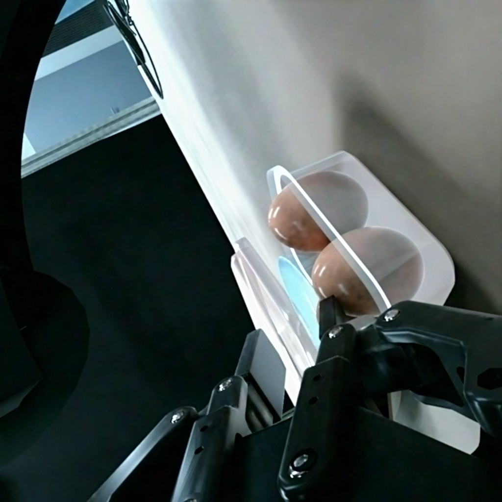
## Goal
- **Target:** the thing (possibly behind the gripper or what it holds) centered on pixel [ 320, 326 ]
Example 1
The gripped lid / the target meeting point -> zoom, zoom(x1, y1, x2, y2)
zoom(140, 160, 440, 460)
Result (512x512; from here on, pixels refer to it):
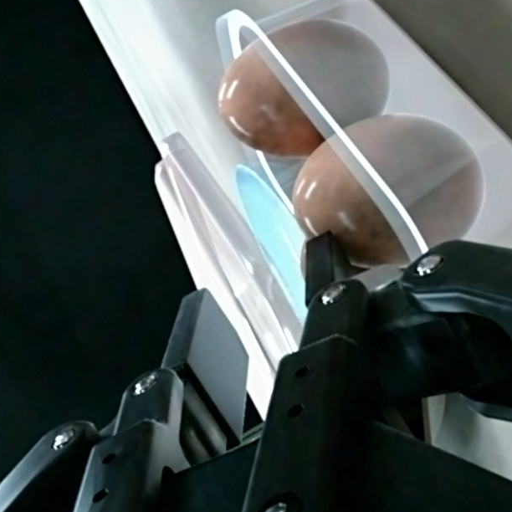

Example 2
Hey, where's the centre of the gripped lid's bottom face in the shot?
(262, 311)

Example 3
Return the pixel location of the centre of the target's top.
(307, 284)

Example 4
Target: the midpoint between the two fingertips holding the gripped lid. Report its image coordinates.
(276, 299)

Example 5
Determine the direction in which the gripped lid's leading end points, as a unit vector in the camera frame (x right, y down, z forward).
[0.90, -0.41, 0.13]

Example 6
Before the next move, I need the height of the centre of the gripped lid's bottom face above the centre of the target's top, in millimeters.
16 mm

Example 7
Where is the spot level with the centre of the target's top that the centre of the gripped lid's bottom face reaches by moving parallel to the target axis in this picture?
(308, 285)

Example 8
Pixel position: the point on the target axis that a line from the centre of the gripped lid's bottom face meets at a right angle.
(261, 310)

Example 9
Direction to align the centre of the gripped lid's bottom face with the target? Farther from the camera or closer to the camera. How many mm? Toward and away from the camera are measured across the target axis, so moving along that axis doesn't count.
0 mm

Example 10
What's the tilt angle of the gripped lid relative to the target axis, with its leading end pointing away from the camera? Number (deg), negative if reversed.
3

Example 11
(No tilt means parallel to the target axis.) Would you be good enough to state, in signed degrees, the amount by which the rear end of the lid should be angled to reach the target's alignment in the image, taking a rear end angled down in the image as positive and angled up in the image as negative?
+3°
